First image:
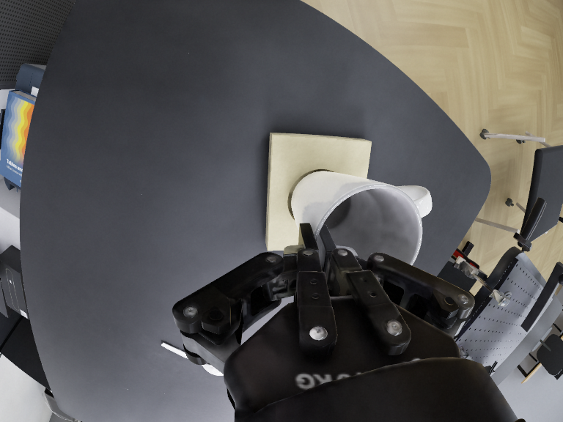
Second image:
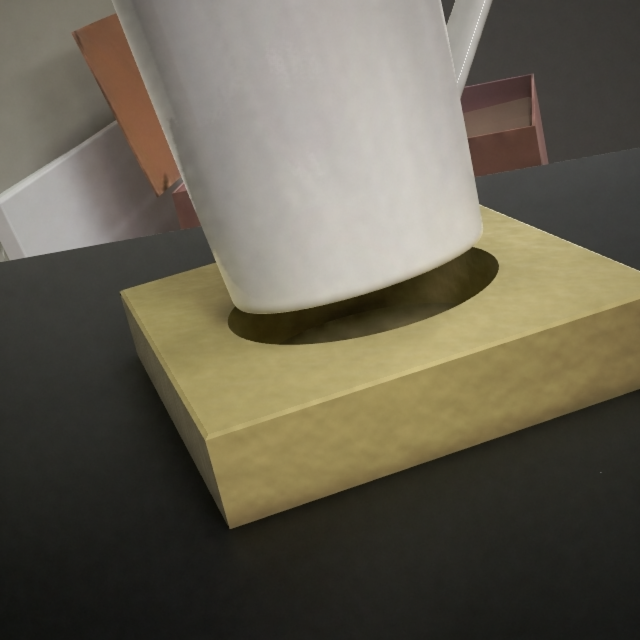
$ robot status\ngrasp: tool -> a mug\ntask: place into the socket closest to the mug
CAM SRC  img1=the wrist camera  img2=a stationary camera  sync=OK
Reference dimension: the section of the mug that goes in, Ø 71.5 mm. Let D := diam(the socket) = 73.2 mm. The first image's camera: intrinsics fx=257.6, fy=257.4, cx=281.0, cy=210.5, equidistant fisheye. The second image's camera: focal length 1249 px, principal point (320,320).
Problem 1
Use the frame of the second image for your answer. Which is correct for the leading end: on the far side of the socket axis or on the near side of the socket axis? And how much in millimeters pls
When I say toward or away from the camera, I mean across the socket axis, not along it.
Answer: far side, 1 mm
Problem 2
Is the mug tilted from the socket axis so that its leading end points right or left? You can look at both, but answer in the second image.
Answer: right
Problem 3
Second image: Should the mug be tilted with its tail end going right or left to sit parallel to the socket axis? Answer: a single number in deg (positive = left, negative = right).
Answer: -4
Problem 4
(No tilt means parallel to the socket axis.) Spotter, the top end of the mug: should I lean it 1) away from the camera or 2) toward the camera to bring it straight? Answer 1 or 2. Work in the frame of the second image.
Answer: 2
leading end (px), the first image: (321,201)
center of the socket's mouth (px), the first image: (319,200)
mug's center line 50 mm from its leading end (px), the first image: (335,214)
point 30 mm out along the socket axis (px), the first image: (327,210)
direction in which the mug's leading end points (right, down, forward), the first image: [-0.11, -0.27, 0.96]
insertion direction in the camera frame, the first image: [-0.15, -0.38, 0.91]
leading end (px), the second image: (359,269)
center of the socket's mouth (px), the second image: (361,290)
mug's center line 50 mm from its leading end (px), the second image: (303,86)
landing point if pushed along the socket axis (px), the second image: (363,288)
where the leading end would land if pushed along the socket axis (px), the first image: (320,199)
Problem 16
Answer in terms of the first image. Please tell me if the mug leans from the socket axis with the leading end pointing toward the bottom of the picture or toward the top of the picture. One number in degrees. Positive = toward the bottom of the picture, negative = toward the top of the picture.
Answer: 7
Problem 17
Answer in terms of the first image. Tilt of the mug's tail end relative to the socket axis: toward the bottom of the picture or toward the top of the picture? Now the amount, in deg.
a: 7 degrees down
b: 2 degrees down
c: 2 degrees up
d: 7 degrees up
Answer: d
